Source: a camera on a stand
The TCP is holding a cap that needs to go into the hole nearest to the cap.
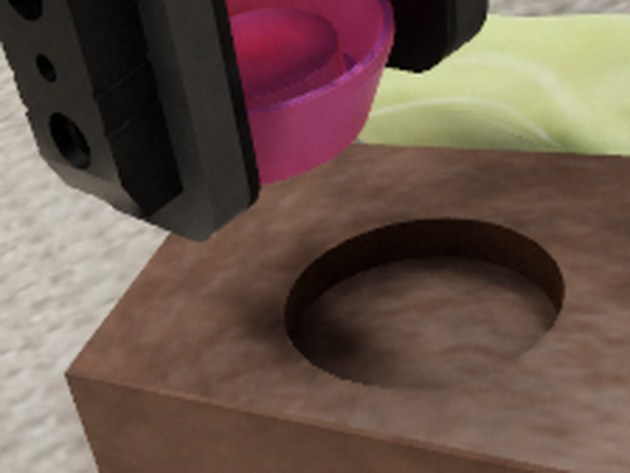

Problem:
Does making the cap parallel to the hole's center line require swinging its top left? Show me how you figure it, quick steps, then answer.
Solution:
Bottom at [258, 122]
10 mm back along its center line: [251, 44]
If it were straight, that would be at [247, 43]
The difference has a component of 4.4 px right
At about 9.32 px/mm, that's 4.4 / 9.32 = 0.5 mm
Its top leans asin(0.5 / 10) = 3° that way, so its bottom points left
Answer: Yes
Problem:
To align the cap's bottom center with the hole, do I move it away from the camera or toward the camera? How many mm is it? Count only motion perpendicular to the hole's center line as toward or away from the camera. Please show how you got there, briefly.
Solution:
Bottom at [258, 122], hole at [417, 297]
Gap along the axis ≈ 24.6 mm
Pushed straight in, it lands at [282, 284]
Its miss has a component of 33.3 px away from the camera
Scale that way ≈ 4.84 px/mm
Offset = 33.3 / 4.84 = 6.9 mm
Answer: Toward, 6.9 mm
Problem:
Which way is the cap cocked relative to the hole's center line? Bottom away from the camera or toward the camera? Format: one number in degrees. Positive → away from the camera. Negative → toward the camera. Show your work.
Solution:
Bottom at [258, 122]
10 mm back along its center line: [251, 44]
If it were straight, that would be at [247, 43]
The difference has a component of 1.9 px toward the camera
At about 4.33 px/mm, that's 1.9 / 4.33 = 0.4 mm
Its top leans asin(0.4 / 10) = 2° that way, so its bottom points away from the camera
Answer: 2
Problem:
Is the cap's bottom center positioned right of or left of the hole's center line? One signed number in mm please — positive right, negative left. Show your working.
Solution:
Bottom at [258, 122], hole at [417, 297]
Gap along the axis ≈ 24.6 mm
Pushed straight in, it lands at [282, 284]
Its miss has a component of 133.4 px left
Scale that way ≈ 8.13 px/mm
Offset = 133.4 / 8.13 = 16.4 mm
Answer: -16.4
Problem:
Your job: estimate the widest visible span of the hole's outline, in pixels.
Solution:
281 px
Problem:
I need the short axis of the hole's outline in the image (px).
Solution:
167 px
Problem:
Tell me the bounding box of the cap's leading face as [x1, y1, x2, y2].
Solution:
[151, 61, 373, 190]
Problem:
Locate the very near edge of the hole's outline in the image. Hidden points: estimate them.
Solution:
[431, 386]
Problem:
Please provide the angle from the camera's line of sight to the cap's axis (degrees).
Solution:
57°
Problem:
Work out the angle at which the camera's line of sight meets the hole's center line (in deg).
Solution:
50°
